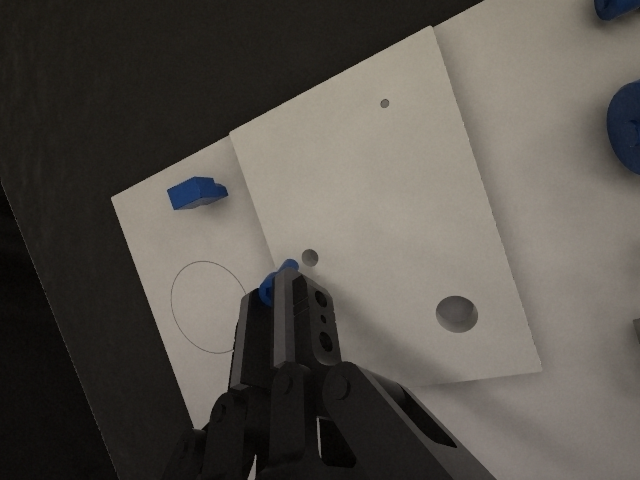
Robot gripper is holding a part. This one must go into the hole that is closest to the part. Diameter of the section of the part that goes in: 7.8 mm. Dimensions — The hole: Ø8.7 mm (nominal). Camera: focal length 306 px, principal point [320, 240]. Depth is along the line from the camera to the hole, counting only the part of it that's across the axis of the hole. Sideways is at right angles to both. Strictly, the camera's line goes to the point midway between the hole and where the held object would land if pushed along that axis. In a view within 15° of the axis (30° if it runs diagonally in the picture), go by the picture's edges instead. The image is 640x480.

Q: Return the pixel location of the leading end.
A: [291, 265]
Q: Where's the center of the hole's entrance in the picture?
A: [309, 258]
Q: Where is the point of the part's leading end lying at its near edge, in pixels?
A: [297, 262]
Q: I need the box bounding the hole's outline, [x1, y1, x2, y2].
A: [301, 249, 318, 266]
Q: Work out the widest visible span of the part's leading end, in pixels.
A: 17 px
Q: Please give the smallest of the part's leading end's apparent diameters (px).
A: 15 px
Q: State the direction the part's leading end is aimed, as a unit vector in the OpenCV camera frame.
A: [0.17, -0.33, 0.93]
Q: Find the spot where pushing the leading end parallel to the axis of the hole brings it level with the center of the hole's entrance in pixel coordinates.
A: [301, 260]
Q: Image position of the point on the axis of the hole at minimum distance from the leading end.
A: [300, 263]
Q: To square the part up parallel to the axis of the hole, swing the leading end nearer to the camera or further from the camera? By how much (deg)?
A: Hard to tell from this view: probably between 19.0 degrees nearer and 19.0 degrees further. A closer look or another angle would help.
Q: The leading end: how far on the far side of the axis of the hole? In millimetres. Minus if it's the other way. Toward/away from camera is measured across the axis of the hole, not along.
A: 4.8
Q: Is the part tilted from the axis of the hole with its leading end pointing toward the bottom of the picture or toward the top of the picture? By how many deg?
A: Hard to tell from this view: somewhere between 24.0 degrees up and 13.0 degrees down. A closer look or another angle would help.
